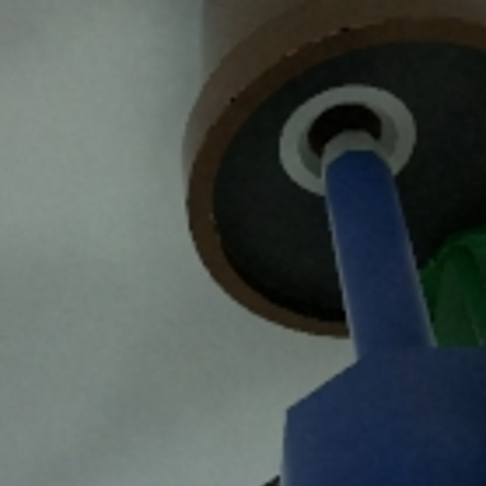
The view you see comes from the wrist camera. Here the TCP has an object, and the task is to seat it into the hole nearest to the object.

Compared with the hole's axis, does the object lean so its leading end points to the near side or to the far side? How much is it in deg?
far side, 7°

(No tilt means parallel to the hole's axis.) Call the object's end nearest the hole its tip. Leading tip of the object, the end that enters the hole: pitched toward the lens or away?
Away

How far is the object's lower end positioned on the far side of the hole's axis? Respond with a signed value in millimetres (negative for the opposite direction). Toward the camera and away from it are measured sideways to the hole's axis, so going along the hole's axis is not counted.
-0.2

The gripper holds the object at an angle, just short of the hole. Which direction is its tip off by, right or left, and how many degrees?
Right, 2 degrees
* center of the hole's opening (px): (347, 143)
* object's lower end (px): (351, 153)
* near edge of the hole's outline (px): (337, 106)
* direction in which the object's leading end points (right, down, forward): [-0.13, -0.62, 0.78]
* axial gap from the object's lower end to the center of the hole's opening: 3.1 mm
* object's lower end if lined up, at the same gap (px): (351, 154)
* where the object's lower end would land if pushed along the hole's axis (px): (348, 141)
